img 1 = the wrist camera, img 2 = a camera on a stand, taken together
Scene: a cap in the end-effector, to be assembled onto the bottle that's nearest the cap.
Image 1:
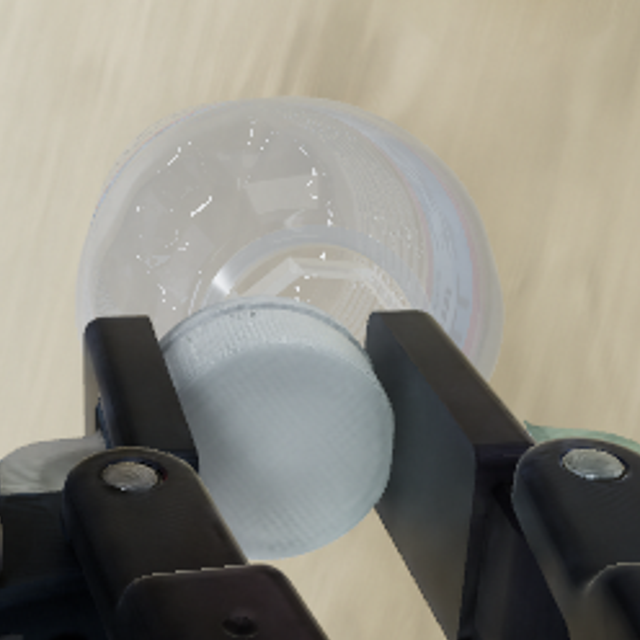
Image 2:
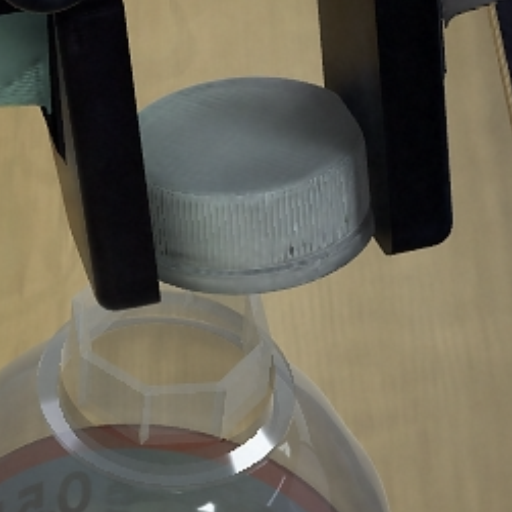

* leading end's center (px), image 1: [252, 408]
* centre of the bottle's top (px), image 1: [324, 355]
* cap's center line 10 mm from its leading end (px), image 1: [269, 446]
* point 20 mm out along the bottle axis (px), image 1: [350, 385]
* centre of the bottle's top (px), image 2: [171, 321]
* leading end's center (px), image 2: [247, 224]
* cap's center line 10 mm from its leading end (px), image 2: [240, 149]
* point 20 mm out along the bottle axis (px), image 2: [182, 194]
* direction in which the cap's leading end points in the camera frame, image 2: [0.17, 0.85, 0.49]
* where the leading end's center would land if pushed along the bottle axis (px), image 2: [240, 282]
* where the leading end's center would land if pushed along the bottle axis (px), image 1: [245, 393]
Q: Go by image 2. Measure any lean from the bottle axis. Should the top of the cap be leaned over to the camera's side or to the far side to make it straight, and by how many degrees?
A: To the camera's side, 11 degrees.
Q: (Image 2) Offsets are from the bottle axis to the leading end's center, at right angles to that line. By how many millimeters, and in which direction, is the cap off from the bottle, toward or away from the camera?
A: 7.6 mm away from the camera
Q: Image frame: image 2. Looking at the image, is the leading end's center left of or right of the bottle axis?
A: right
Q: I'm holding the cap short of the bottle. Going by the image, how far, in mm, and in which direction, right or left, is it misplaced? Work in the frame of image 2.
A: 7.5 mm, right
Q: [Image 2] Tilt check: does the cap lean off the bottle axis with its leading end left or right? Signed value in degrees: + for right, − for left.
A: 10
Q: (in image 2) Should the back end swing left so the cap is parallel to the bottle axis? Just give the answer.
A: no
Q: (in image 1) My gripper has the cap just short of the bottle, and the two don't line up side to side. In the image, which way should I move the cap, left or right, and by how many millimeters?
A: Right, 9.4 mm
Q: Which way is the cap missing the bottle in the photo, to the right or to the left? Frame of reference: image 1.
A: It's missing it to the left.
